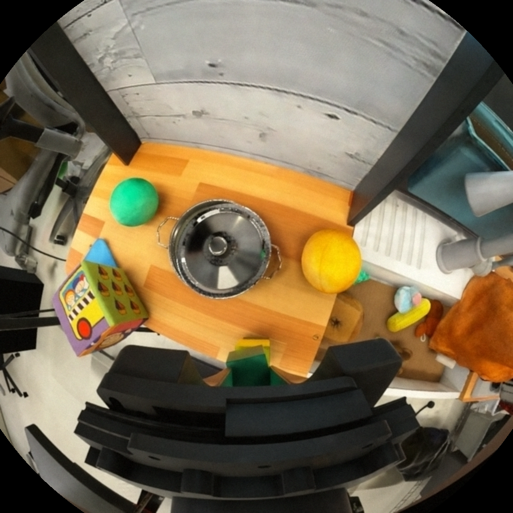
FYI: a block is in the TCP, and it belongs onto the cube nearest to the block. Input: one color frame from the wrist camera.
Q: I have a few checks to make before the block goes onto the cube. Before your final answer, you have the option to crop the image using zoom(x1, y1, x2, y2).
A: zoom(190, 320, 290, 420)
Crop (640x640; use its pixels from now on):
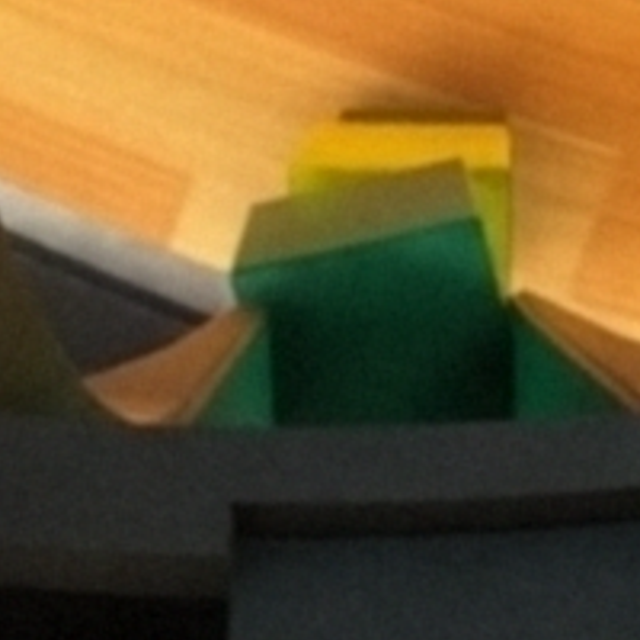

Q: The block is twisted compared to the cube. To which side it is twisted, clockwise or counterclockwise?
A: Counterclockwise

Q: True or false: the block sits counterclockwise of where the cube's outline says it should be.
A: True.

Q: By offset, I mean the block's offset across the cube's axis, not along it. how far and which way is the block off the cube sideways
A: 2 mm left

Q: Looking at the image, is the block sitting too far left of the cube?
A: Yes

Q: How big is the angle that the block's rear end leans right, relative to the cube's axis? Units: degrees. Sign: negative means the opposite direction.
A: +5

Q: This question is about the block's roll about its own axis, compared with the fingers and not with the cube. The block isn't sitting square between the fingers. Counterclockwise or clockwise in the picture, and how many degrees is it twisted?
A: Counterclockwise, 13°

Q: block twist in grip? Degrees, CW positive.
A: -13°

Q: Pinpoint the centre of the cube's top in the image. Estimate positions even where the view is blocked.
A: [397, 272]

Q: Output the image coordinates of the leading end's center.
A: [382, 278]

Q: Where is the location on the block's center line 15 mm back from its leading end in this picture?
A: [383, 317]

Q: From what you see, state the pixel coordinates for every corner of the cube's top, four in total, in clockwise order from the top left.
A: [285, 165], [510, 168], [508, 373], [288, 367]

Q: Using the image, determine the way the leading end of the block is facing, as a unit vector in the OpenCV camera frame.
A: [-0.04, 0.17, 0.99]

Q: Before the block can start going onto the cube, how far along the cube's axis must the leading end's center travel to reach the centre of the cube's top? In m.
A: 0.002 m

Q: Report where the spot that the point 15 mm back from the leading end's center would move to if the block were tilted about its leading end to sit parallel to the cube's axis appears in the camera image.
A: [372, 317]

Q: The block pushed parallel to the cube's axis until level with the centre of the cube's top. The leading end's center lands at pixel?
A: [383, 274]

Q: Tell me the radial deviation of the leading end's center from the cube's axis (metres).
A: 0.002
